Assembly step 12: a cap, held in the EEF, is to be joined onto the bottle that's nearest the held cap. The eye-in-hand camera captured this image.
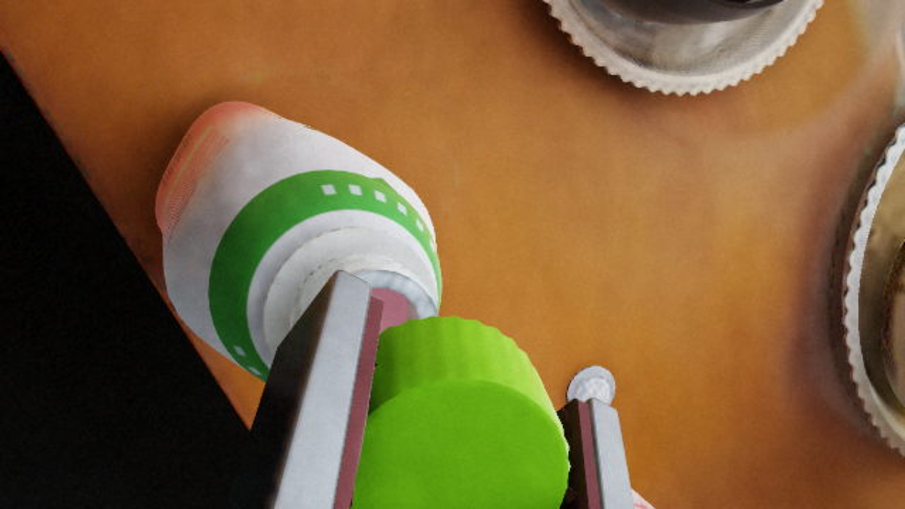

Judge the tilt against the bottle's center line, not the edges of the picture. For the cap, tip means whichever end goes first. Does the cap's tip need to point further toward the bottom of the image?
Yes
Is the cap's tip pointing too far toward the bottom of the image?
No
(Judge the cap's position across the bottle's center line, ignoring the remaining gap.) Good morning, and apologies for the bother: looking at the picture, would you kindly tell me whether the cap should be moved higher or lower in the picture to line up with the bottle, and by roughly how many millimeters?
Higher, by 0.8 mm
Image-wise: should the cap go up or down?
Up
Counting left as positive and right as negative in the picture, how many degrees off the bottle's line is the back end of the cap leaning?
11°
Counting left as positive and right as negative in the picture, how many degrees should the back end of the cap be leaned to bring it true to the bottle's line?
-11°
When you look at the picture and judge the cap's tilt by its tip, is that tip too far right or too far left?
The tip is too far right.
